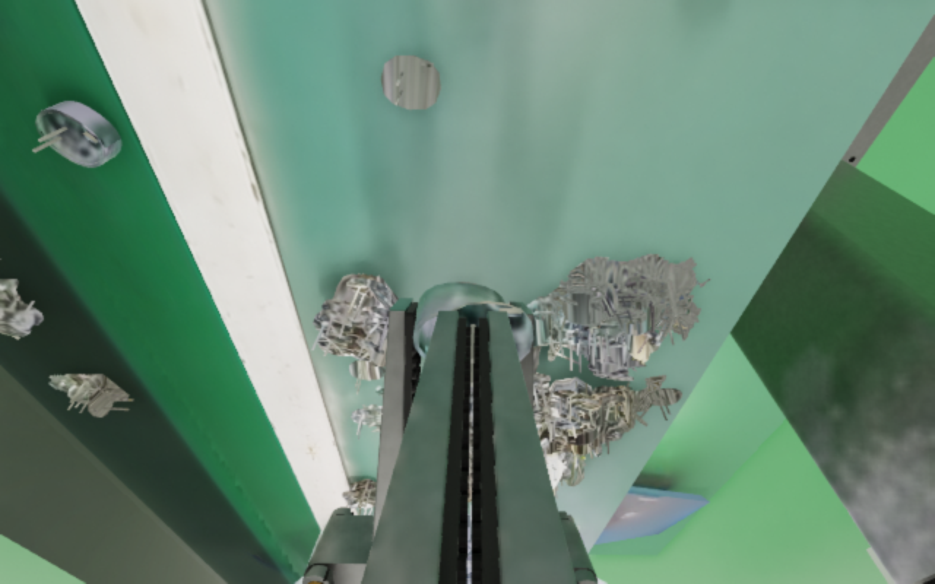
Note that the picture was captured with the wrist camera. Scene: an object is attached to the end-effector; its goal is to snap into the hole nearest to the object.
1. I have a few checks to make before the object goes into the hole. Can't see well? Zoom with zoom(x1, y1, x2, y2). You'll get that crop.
zoom(370, 190, 620, 440)
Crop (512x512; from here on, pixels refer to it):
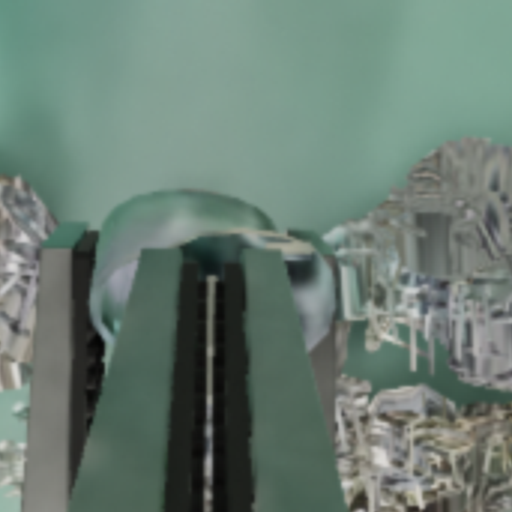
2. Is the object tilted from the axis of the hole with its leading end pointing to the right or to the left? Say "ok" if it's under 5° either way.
ok
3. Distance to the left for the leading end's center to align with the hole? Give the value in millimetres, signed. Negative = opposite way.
7.0
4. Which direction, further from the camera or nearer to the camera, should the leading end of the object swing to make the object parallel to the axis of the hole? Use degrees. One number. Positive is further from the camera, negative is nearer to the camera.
-13
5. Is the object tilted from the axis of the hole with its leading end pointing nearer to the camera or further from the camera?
Further
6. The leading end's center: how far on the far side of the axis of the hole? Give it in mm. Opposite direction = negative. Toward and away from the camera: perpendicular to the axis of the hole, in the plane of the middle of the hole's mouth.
-7.5
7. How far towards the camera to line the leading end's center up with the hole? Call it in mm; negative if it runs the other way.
-7.5
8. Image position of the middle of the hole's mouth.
(187, 310)
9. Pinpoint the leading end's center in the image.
(240, 297)
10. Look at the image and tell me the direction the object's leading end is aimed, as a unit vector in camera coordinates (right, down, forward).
[0.02, -0.45, 0.89]
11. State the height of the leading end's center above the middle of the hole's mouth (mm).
5.0 mm
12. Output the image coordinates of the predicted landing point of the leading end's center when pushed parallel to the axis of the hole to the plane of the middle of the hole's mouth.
(239, 270)
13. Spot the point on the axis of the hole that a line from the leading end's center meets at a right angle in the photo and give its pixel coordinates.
(186, 337)
